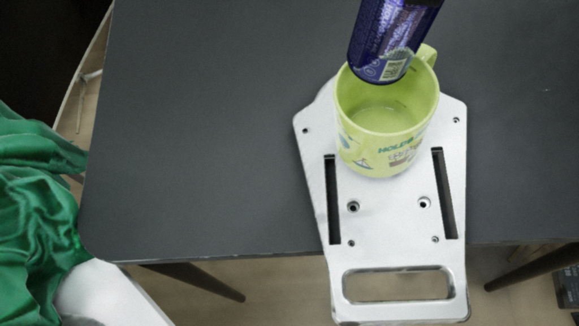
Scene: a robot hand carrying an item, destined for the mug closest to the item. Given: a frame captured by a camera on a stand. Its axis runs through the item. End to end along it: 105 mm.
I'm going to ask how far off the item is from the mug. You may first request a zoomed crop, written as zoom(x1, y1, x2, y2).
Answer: zoom(280, 0, 500, 220)
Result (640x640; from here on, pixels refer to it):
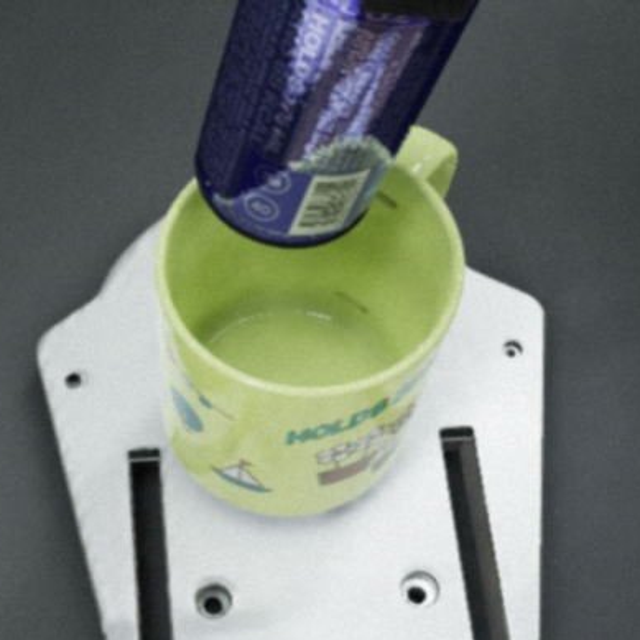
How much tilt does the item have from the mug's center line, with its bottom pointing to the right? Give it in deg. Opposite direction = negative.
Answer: -9.7
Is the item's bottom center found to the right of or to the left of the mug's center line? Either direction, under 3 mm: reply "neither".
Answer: left
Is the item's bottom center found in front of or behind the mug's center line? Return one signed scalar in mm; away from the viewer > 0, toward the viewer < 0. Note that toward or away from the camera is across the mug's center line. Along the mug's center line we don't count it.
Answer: 24.0
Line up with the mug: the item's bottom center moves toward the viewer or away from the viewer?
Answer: toward
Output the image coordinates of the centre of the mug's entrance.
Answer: [307, 258]
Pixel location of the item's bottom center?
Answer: [284, 171]
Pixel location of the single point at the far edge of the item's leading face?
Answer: [294, 100]
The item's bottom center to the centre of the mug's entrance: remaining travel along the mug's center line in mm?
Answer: 6.2 mm
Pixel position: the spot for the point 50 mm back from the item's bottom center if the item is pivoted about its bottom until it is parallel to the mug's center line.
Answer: [298, 49]
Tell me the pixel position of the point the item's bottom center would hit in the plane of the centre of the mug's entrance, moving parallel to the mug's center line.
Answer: [282, 184]
